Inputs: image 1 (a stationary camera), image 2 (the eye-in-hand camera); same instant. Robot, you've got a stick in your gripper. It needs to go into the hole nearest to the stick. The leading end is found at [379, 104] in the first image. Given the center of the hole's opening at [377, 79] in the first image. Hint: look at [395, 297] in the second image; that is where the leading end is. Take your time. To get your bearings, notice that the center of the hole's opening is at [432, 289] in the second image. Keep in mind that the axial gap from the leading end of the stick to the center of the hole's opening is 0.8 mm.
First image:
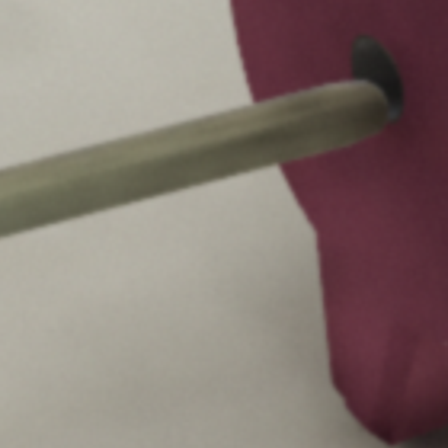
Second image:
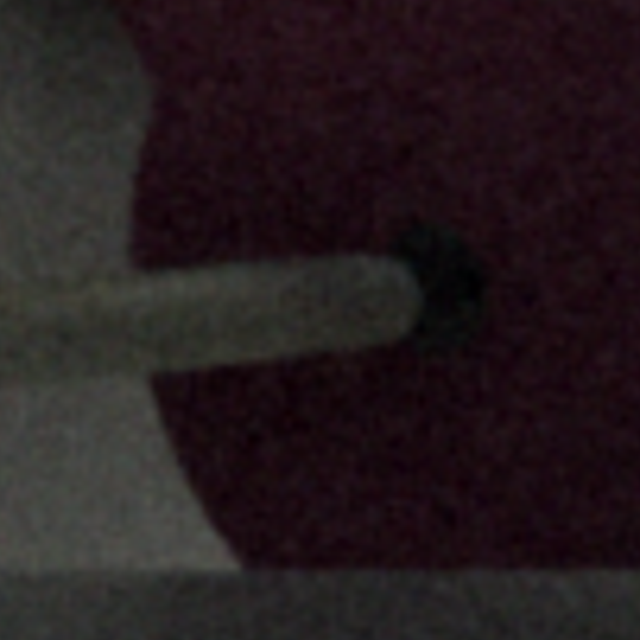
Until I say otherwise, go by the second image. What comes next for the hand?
Swing the stick's tail end 2 degrees down in the image and 5 degrees away from the camera, pivoting on its leading end. Move the stick 1.8 mm towards the camera. Then slide it straight in.
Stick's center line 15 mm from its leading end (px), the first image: [187, 154]
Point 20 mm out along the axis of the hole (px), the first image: [133, 163]
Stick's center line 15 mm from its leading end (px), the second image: [228, 313]
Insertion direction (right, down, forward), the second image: [0.72, 0.03, 0.69]
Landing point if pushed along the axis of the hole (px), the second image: [405, 295]
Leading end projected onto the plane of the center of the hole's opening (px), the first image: [389, 100]
